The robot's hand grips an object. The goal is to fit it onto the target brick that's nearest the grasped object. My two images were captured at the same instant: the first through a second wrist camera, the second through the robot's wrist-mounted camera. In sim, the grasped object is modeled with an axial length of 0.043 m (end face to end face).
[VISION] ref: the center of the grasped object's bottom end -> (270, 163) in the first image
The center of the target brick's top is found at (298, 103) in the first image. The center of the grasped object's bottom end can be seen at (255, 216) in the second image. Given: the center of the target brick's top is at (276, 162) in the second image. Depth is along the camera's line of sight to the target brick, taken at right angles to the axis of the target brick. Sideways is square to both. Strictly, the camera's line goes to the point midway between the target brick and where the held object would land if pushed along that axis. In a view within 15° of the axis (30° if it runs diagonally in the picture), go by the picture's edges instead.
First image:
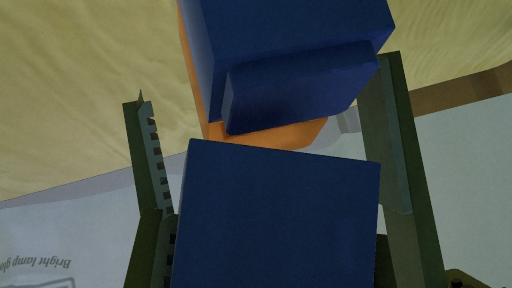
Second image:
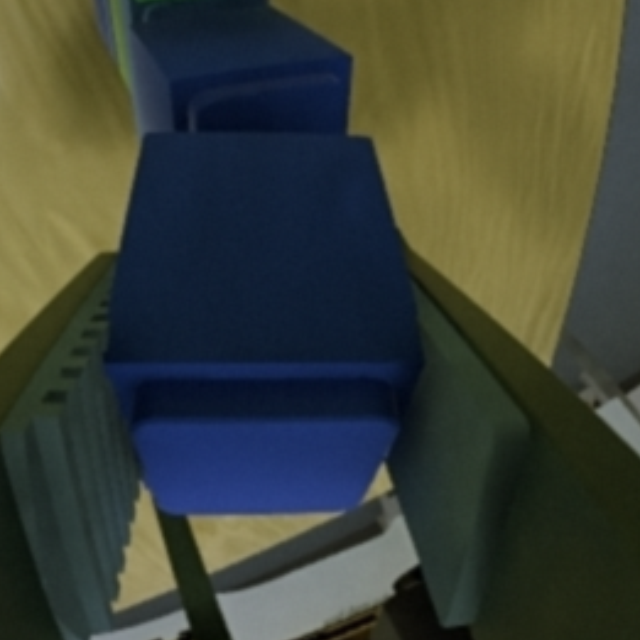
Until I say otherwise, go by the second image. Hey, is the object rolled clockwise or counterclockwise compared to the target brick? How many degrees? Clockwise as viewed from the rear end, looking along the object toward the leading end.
Clockwise, 2 deg
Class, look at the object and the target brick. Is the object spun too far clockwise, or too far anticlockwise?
clockwise
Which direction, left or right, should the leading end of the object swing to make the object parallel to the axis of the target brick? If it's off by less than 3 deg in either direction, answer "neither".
Left
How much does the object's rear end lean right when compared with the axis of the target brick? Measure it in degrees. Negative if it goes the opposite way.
-20
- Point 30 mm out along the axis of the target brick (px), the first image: (342, 258)
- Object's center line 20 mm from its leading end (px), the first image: (260, 270)
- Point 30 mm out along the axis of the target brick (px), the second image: (360, 266)
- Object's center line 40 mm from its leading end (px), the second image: (261, 451)
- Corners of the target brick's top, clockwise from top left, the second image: (192, 102), (353, 79), (342, 211), (205, 243)
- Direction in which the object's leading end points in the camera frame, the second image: [-0.05, -0.82, 0.58]
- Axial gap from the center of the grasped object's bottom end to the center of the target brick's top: 9.5 mm
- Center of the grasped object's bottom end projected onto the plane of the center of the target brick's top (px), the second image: (235, 186)
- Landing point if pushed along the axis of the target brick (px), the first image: (258, 116)
